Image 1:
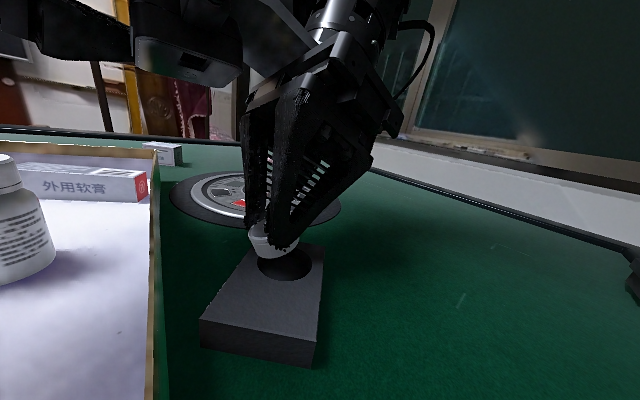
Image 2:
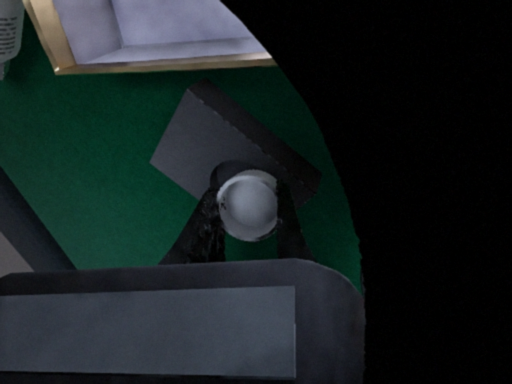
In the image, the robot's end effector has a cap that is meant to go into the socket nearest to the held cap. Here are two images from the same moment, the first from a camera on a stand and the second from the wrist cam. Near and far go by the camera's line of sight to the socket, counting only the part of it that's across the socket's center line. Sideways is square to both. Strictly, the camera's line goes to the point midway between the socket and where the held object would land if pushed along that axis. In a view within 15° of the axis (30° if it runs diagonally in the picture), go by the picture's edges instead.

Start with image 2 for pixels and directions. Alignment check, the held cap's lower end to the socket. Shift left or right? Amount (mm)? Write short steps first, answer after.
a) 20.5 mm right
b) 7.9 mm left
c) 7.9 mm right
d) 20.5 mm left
Leading end at [254, 199], socket at [241, 190]
Gap along the axis ≈ 7.5 mm
Pushed straight in, it lands at [259, 190]
Its miss has a component of 15.4 px right
Scale that way ≈ 1.95 px/mm
Offset = 15.4 / 1.95 = 7.9 mm
Answer: b
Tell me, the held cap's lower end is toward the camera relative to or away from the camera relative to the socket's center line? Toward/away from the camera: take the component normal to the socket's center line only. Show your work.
Image 2: leading end at [254, 199], socket at [241, 190]
Image 1: leading end at [278, 244], socket at [285, 261]
Let g be the gap along the axis, d the offset away from image 2's camera, and s the offset to the right in image 2
s ≈ 7.9 mm
In image 2 it looks 0.1 mm out along the axis: 0.66 g + 0.75 d - 0.03 s = 0.1
In image 1 it looks -6.2 mm across the axis (right is positive): 1.0 d - 0.01 s = -6.2
Solving: g = 7.5 mm, d = -6.1 mm
Answer: Toward
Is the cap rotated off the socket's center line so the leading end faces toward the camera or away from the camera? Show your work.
Leading end at [254, 199]
10 mm back along its center line: [250, 205]
If it were straight, that would be at [247, 211]
The difference has a component of 5.9 px toward the camera
At about 1.59 px/mm, that's 5.9 / 1.59 = 3.7 mm
Its rear end leans asin(3.7 / 10) = 22° that way, so its leading end points away from the camera
Answer: Away
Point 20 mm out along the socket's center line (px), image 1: [288, 235]
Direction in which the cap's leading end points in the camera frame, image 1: [0.21, 0.90, 0.39]
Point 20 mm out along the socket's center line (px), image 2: [226, 214]
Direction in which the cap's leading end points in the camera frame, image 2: [0.17, -0.26, 0.95]
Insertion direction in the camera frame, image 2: [0.32, -0.56, 0.77]
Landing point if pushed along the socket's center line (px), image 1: [277, 253]
